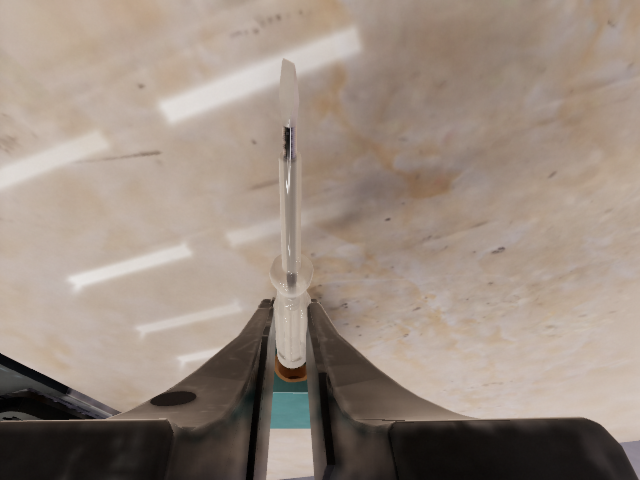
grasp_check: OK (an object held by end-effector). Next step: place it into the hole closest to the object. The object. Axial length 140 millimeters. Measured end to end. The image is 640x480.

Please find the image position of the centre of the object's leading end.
(292, 358)

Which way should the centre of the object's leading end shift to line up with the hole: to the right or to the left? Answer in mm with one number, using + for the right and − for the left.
0.4

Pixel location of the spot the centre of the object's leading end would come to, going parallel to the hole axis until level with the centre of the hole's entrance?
(293, 359)

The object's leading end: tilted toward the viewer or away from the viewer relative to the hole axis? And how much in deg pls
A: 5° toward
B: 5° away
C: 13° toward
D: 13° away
B

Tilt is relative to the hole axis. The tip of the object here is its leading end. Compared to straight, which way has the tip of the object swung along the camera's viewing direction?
Away from the camera

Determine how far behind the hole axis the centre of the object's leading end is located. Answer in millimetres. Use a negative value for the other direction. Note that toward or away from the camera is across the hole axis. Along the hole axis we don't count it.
2.1

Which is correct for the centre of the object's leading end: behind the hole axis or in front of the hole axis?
Behind

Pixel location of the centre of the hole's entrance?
(293, 363)

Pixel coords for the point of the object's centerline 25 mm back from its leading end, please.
(292, 335)

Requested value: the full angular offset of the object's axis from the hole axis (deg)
5
